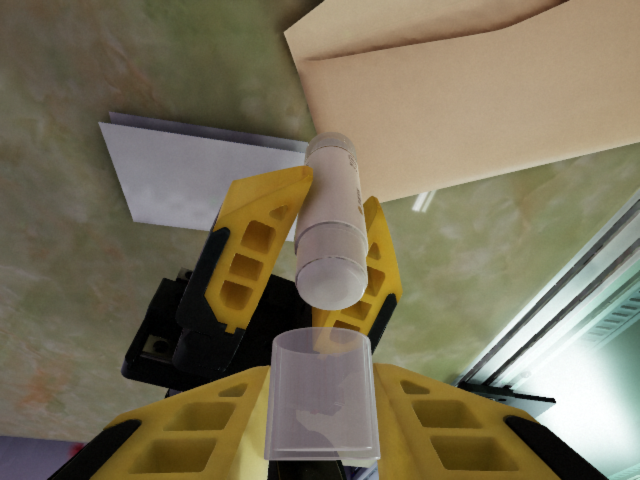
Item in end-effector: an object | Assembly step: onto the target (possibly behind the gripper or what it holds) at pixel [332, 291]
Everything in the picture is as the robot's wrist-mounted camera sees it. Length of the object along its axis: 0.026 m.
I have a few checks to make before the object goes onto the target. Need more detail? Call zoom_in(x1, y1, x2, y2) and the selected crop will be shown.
zoom_in(170, 190, 460, 480)
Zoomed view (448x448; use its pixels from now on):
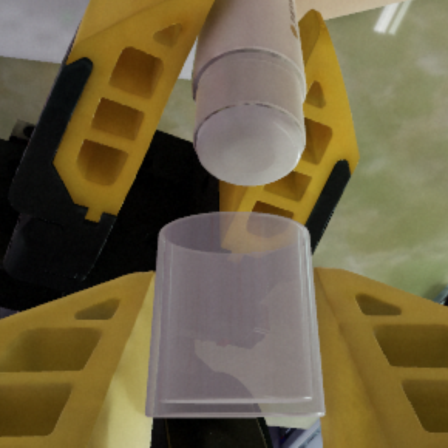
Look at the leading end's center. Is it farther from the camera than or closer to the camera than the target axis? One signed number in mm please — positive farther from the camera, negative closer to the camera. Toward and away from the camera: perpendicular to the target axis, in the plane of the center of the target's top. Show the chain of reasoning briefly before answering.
Leading end at (234, 234), target at (250, 156)
Gap along the axis ≈ 16.9 mm
Pushed straight on, it lands at (233, 159)
Its miss has a component of 2.2 px farther from the camera
Scale that way ≈ 3.46 px/mm
Offset = 2.2 / 3.46 = 0.6 mm
=> 0.6
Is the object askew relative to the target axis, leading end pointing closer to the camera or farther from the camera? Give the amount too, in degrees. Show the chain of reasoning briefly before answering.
If it were straight, the object would be seen about 56° from end-on
It's seen about 74° from end-on
Its rear end leans 74 - 56 = 18° farther from the camera, so its leading end points closer to the camera
=> Closer, 18°
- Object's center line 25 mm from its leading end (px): (235, 407)
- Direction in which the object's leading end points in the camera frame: [0.00, -0.84, 0.54]
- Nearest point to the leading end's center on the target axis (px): (252, 232)
